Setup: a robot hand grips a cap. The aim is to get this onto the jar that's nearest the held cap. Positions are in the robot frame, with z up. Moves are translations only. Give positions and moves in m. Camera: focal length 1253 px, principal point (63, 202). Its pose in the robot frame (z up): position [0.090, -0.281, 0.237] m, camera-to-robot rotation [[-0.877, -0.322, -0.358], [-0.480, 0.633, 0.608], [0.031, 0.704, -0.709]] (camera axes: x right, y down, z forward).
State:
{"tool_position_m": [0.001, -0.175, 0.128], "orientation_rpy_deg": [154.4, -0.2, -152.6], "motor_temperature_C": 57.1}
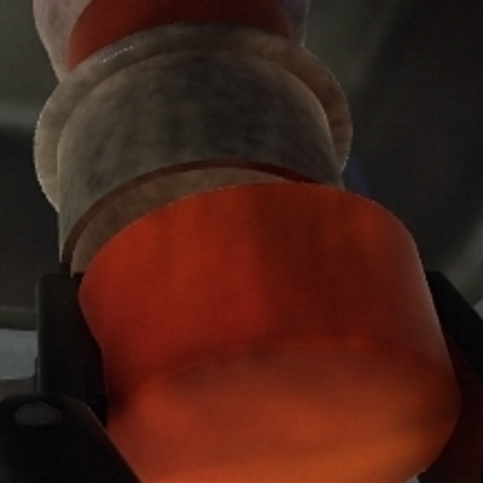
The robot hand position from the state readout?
[0.001, -0.175, 0.128]

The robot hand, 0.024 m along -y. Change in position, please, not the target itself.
[0.000, -0.024, 0.000]

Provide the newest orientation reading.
[154.4, -0.2, -152.6]

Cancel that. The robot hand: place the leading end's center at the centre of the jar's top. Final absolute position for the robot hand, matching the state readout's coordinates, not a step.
[0.005, -0.173, 0.125]
